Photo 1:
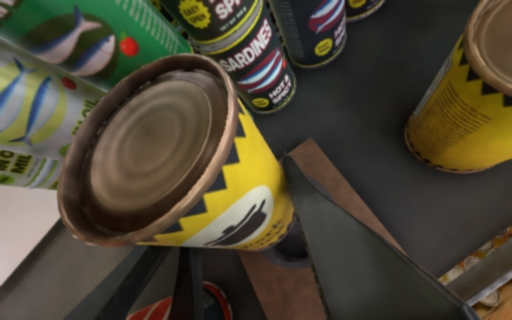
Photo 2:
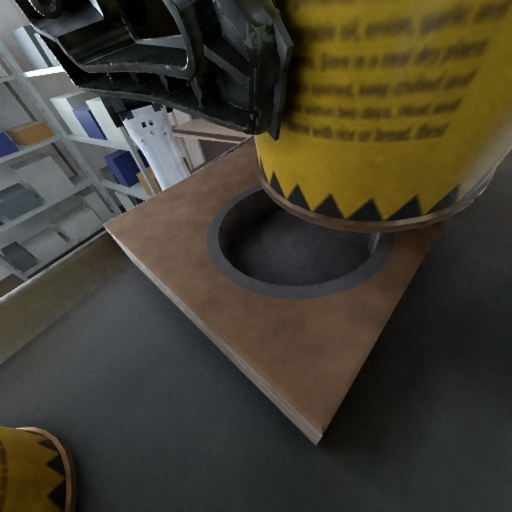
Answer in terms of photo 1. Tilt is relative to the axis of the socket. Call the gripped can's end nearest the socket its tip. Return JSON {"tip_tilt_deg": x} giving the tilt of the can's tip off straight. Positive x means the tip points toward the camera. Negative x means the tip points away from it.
{"tip_tilt_deg": -4}

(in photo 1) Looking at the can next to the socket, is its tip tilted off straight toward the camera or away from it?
Its tip is tilted off away from the camera.

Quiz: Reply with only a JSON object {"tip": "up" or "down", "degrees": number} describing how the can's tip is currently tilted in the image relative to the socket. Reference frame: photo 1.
{"tip": "down", "degrees": 9}

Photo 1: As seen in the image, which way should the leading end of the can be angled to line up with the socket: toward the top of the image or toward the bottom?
top

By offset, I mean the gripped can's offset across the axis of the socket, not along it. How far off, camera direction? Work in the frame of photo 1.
15.9 mm too far from the camera.

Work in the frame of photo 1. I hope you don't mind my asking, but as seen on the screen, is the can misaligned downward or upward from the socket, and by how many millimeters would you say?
Upward, 7.3 mm

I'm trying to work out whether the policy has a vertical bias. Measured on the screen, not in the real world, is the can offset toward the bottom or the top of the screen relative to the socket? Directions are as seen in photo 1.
Top
